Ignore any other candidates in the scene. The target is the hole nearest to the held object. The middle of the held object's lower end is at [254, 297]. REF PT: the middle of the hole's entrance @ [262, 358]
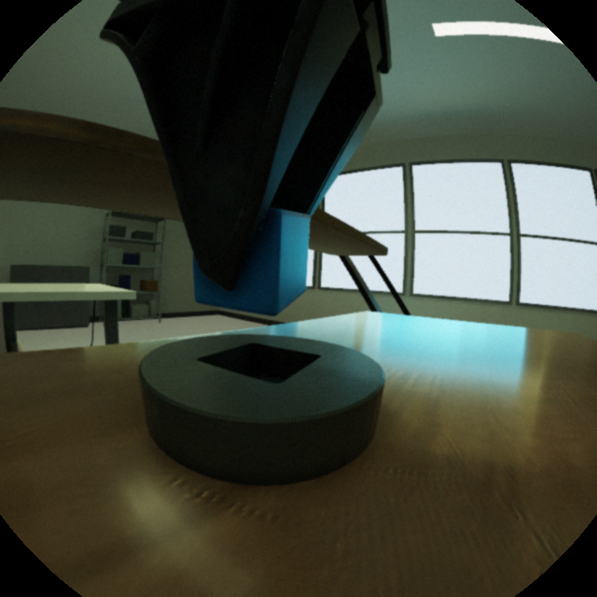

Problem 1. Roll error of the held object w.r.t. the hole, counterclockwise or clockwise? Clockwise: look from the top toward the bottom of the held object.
counterclockwise
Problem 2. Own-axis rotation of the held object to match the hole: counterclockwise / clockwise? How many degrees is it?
clockwise, 8.5 degrees
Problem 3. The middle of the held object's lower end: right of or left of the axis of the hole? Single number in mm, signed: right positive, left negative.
-3.5
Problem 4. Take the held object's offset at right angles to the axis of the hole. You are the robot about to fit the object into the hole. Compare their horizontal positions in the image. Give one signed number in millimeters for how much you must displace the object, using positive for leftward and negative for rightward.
-3.5 mm
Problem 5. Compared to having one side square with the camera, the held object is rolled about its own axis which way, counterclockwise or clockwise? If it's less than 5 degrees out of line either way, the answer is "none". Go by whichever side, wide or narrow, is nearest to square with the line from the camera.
clockwise
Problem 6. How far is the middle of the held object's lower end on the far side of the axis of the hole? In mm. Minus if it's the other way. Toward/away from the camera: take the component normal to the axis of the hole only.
-1.4
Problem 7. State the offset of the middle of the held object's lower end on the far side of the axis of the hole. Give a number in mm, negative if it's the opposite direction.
-1.4
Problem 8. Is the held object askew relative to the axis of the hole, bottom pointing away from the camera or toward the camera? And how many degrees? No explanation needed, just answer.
away, 13.1 degrees
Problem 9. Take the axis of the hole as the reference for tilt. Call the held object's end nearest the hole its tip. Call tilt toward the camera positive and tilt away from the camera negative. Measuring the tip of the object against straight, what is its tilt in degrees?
-13.1°
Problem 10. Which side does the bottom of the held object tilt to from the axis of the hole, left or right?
right
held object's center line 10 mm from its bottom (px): [254, 268]
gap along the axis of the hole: 21.7 mm
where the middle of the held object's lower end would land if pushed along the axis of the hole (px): [252, 359]
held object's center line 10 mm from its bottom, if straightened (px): [255, 267]
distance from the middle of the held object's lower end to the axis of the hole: 3.8 mm
